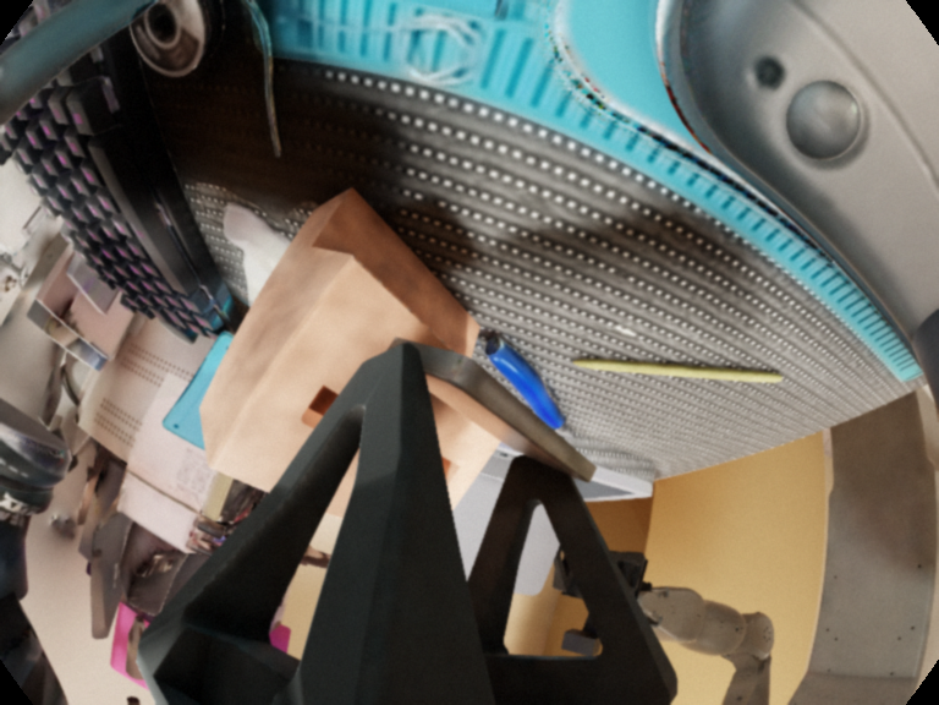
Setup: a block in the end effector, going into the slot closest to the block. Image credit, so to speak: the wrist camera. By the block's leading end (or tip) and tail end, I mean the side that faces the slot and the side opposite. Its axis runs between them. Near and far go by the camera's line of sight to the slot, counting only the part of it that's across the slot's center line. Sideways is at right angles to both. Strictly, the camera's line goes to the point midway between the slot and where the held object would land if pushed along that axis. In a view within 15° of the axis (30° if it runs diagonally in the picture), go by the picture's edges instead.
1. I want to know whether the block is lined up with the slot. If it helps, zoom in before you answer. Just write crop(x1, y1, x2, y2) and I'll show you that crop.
crop(160, 160, 630, 630)
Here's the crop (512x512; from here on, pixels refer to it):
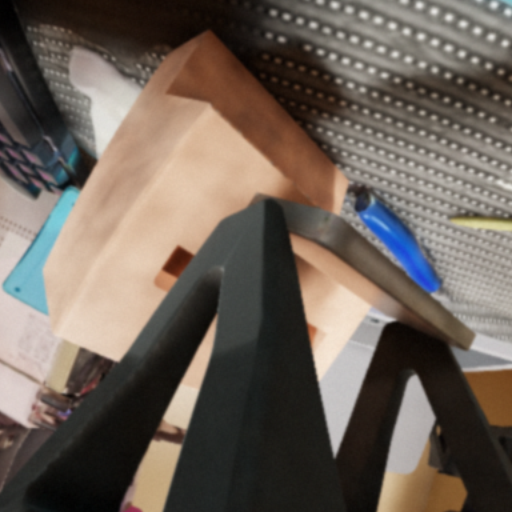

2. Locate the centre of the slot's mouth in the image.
[253, 314]

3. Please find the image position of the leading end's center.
[327, 265]

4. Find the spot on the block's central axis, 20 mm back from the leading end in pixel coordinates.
[386, 289]

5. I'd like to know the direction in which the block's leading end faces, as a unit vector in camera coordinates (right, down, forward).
[-0.63, -0.15, 0.76]

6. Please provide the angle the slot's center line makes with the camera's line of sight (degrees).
43

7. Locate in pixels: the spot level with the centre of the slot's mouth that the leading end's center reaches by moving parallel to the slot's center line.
[294, 244]

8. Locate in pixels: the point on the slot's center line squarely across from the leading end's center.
[281, 341]

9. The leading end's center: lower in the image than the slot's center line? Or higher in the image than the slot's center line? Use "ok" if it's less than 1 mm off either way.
higher

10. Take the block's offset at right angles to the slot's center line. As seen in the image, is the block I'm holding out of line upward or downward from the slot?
upward

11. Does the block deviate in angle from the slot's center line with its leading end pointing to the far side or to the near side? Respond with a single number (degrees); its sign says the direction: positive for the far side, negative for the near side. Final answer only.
7

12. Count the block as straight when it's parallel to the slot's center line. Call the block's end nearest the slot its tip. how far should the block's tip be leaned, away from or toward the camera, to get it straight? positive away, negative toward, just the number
-7°

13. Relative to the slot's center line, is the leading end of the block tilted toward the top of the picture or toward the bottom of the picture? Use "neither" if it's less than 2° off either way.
down

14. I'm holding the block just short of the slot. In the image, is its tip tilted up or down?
Down
